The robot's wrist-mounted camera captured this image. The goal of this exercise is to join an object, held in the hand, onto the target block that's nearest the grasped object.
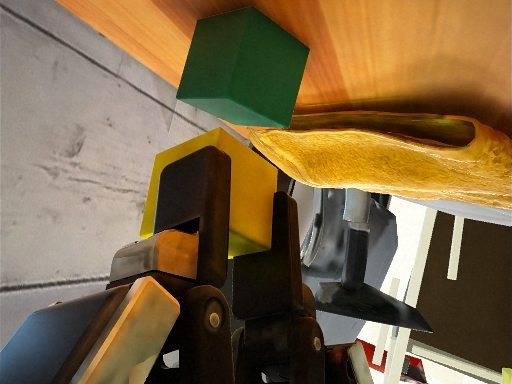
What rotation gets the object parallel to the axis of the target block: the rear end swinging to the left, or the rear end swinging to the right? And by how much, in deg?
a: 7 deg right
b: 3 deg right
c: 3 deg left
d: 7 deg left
d

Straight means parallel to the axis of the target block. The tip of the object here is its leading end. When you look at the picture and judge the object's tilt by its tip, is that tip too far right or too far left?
The tip is too far left.

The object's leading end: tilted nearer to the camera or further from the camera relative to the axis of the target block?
further

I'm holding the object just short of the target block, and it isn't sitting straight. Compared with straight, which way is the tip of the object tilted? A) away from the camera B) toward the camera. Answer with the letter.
A

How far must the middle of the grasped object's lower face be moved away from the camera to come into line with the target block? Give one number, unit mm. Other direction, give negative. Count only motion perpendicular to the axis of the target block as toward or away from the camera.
4.5

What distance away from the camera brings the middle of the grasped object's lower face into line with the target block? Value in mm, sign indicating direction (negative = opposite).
4.5

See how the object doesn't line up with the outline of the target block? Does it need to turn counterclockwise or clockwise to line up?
counterclockwise
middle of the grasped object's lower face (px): (217, 161)
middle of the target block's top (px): (231, 113)
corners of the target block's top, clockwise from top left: (173, 98), (227, 97), (290, 129), (235, 125)
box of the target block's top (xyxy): [173, 97, 290, 129]
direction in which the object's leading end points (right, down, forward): [0.07, -0.89, 0.45]

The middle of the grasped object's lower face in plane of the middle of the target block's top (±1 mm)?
no
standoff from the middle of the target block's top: 17.5 mm
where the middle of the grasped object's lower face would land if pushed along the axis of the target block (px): (231, 110)
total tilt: 26 deg
